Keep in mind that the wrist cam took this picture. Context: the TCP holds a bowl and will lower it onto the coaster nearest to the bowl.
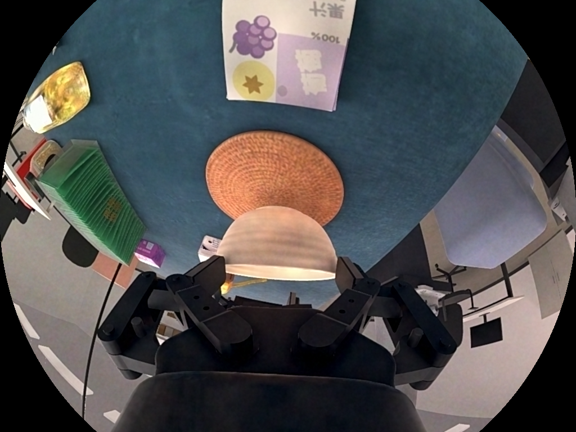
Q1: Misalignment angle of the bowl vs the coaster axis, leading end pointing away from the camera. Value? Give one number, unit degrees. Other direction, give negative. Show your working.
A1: If it were straight, the bowl would be seen about 54° from end-on
It's seen about 67° from end-on
Its back end leans 67 - 54 = 13° further from the camera, so its leading end points nearer to the camera
=> -13
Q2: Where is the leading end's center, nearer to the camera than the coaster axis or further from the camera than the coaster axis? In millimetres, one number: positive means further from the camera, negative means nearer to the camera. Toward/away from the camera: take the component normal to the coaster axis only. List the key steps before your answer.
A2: Leading end at x=278, y=216, coaster at x=270, y=197
Gap along the axis ≈ 25.8 mm
Pushed straight on, it lands at x=282, y=197
Its miss has a component of 2.3 px nearer to the camera
Scale that way ≈ 0.61 px/mm
Offset = 2.3 / 0.61 = 3.8 mm
=> -3.8
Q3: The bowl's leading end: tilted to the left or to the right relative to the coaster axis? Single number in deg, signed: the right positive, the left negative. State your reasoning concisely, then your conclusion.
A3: Leading end at x=278, y=216
50 mm back along its center line: x=274, y=266
If it were straight, that would be at x=268, y=262
The difference has a component of 6.7 px to the right
At about 1.12 px/mm, that's 6.7 / 1.12 = 6.0 mm
Its back end leans asin(6.0 / 50) = 7° that way, so its leading end points to the left
=> -7
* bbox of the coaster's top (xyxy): [206, 135, 342, 235]
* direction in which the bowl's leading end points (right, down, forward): [0.07, -0.92, 0.39]
